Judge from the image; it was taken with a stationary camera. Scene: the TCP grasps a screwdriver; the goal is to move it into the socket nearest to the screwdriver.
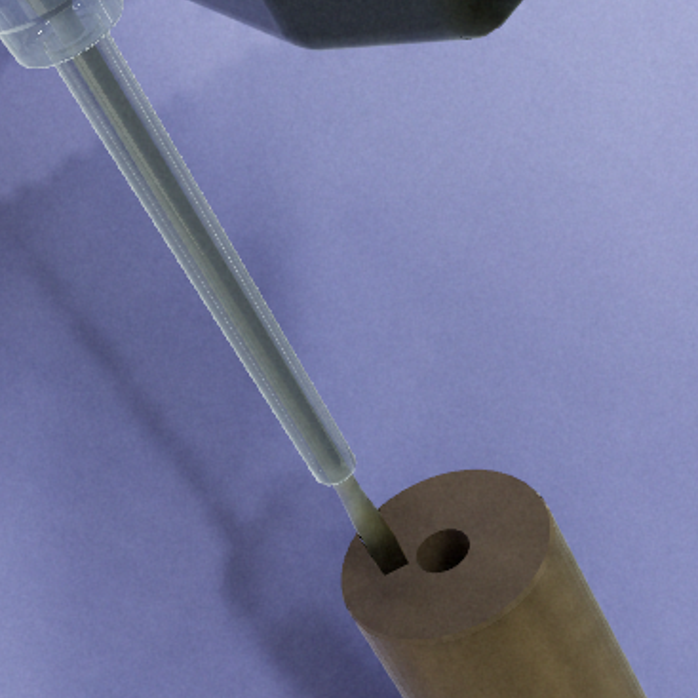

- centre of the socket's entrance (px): (442, 550)
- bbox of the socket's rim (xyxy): [416, 529, 469, 572]
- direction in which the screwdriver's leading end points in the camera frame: [0.48, 0.74, 0.48]
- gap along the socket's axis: 1.8 mm
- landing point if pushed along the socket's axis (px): (403, 579)
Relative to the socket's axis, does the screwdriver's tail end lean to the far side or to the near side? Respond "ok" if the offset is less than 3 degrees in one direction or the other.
ok
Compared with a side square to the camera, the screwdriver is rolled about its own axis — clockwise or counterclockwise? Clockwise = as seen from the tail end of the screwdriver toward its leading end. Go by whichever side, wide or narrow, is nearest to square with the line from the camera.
clockwise
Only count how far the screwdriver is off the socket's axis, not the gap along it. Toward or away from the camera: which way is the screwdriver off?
Toward the camera
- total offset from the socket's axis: 5.0 mm
